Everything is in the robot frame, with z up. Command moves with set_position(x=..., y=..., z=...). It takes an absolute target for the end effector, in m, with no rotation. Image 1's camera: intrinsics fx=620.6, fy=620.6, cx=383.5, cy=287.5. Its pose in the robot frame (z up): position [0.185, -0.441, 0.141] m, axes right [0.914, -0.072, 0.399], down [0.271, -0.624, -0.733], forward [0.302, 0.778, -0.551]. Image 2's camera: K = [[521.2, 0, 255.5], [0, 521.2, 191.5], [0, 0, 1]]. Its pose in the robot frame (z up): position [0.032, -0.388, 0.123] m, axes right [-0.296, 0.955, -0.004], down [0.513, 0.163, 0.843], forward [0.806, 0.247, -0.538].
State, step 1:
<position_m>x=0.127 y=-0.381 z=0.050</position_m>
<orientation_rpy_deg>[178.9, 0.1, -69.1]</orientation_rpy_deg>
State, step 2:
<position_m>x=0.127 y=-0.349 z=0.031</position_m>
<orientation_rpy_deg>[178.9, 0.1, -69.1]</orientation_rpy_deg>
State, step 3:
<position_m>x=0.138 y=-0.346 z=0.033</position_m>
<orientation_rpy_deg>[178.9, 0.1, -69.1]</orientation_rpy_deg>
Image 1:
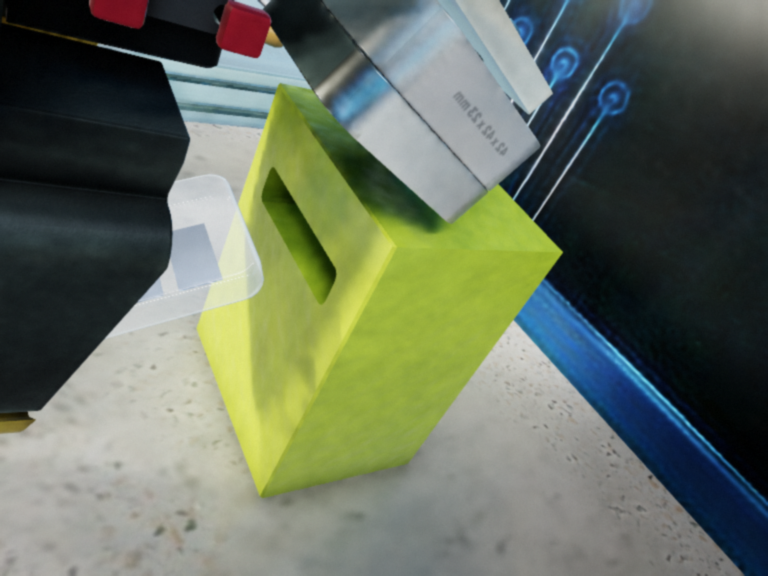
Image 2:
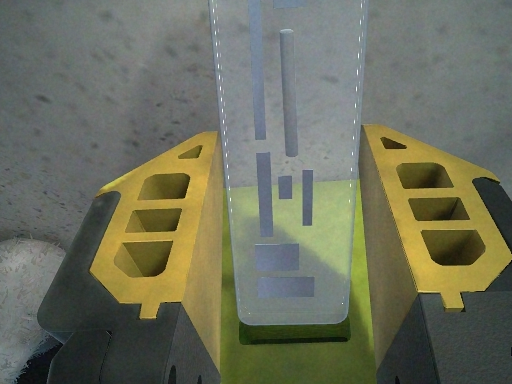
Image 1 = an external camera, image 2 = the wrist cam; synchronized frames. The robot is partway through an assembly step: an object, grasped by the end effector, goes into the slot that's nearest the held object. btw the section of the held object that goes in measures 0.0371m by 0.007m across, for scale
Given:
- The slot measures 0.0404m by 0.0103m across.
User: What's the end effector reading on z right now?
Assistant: 0.033
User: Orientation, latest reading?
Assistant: [178.9, 0.1, -69.1]
